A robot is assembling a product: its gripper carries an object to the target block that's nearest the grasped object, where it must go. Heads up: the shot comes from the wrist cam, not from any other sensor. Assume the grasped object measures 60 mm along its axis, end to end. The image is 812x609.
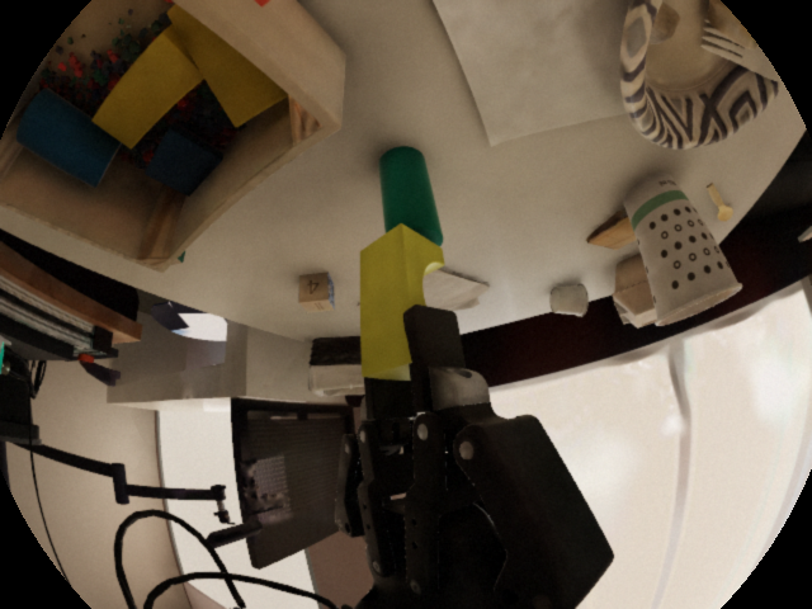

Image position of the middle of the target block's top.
(415, 244)
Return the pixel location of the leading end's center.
(401, 249)
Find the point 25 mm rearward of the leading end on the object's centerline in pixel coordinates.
(405, 295)
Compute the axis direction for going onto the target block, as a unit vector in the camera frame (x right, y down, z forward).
[-0.12, -0.93, 0.35]
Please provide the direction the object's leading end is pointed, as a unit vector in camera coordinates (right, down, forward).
[-0.08, -0.91, 0.42]
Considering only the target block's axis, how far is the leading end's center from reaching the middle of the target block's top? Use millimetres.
3.4 mm
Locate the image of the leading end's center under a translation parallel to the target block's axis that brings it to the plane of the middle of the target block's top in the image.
(400, 243)
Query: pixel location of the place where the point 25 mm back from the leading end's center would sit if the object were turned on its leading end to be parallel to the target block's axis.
(407, 296)
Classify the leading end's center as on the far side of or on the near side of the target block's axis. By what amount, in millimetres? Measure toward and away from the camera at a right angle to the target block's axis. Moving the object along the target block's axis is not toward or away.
2.6 mm to the near side
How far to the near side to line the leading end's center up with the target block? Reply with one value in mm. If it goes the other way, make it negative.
-2.6
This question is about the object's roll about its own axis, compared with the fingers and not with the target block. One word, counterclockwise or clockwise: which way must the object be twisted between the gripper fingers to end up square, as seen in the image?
counterclockwise
